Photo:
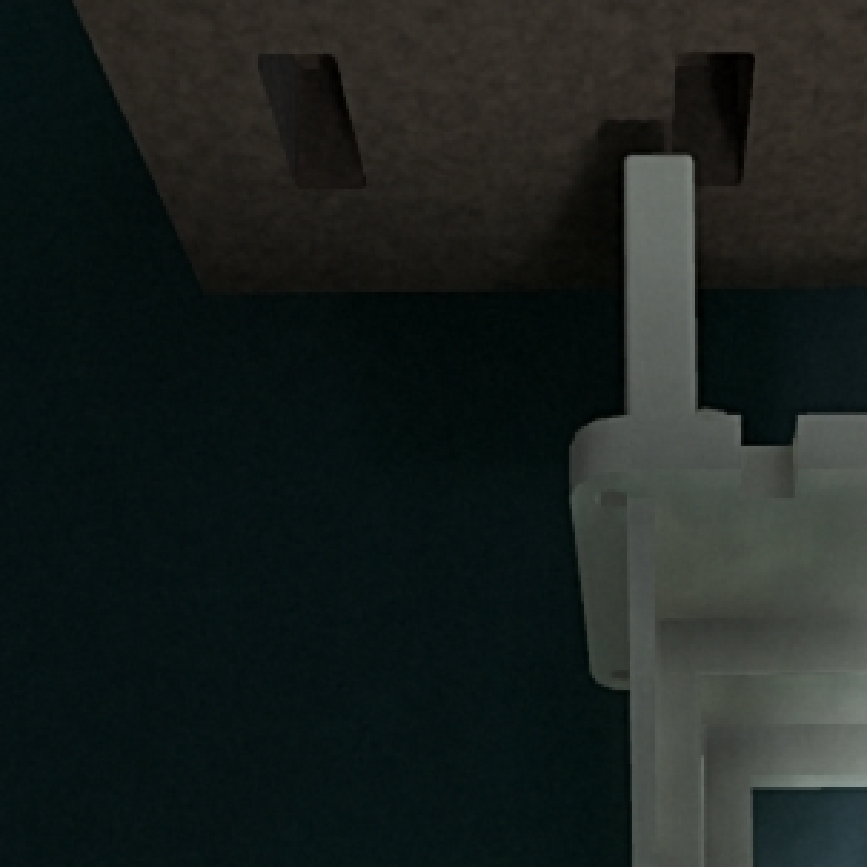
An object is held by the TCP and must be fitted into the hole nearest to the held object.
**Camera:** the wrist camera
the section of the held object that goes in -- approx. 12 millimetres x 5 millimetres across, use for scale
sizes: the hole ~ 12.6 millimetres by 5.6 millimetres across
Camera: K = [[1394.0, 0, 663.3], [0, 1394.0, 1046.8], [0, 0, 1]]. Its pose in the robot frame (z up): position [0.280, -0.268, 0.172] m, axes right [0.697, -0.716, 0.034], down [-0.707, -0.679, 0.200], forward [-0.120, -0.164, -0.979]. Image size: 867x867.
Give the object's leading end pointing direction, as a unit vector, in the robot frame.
[0.68, 0.66, -0.31]

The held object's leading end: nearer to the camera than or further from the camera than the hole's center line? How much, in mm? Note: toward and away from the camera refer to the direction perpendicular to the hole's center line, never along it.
1.5 mm further

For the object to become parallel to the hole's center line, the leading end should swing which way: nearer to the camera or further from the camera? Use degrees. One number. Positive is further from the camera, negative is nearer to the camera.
1

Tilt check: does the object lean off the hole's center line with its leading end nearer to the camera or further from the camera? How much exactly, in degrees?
1 degree nearer

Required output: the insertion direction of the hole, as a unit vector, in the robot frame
[0.66, 0.67, -0.33]

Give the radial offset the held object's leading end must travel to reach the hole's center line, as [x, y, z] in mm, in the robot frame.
[3.3, -2.4, 1.7]

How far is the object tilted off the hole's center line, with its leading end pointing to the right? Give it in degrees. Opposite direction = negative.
1

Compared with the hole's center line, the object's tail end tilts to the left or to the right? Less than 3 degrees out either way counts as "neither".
neither

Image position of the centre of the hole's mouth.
[711, 123]

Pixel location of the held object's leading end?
[658, 210]

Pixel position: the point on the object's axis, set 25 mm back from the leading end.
[661, 526]

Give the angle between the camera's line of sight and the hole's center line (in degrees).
49

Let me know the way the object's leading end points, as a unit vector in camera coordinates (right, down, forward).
[-0.01, -0.99, 0.12]

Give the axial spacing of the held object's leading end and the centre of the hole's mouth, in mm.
5.7

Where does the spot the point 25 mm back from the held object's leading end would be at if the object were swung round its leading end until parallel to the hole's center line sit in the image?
[668, 522]

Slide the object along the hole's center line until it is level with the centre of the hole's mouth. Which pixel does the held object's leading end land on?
[656, 141]
